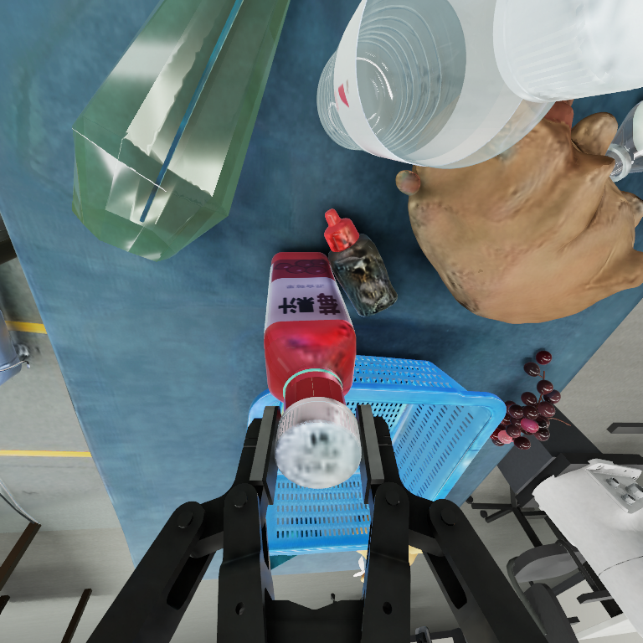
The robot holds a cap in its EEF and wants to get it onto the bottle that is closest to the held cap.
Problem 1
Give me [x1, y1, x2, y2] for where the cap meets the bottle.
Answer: [250, 360, 370, 480]
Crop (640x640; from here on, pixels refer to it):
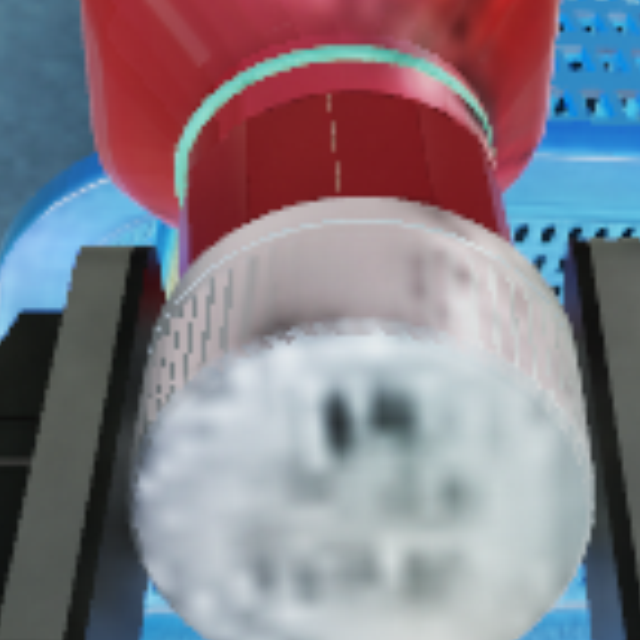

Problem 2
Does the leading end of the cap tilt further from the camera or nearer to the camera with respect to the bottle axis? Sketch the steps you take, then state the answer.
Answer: If it were straight, the cap would be seen about 54° from end-on
It's seen about 41° from end-on
Its tail end leans 54 - 41 = 13° nearer to the camera, so its leading end points further from the camera
=> further

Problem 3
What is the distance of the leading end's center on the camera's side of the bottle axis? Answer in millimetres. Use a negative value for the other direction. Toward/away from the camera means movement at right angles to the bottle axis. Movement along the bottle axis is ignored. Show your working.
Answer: Leading end at (362, 380), bottle at (351, 311)
Gap along the axis ≈ 9.5 mm
Pushed straight on, it lands at (353, 296)
Its miss has a component of 14.6 px nearer to the camera
Scale that way ≈ 6.63 px/mm
Offset = 14.6 / 6.63 = 2.2 mm
=> 2.2

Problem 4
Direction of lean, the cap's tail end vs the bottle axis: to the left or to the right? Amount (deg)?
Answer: left, 5°

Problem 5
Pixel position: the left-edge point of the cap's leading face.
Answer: (149, 395)

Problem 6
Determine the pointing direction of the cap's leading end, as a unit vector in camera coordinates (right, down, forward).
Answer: [0.00, -0.34, 0.94]

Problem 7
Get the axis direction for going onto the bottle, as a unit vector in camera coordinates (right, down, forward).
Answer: [-0.11, -0.54, 0.83]

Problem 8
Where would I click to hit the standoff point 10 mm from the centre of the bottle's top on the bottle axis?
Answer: (360, 399)

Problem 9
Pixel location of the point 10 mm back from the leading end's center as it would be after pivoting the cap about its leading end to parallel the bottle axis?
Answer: (374, 478)
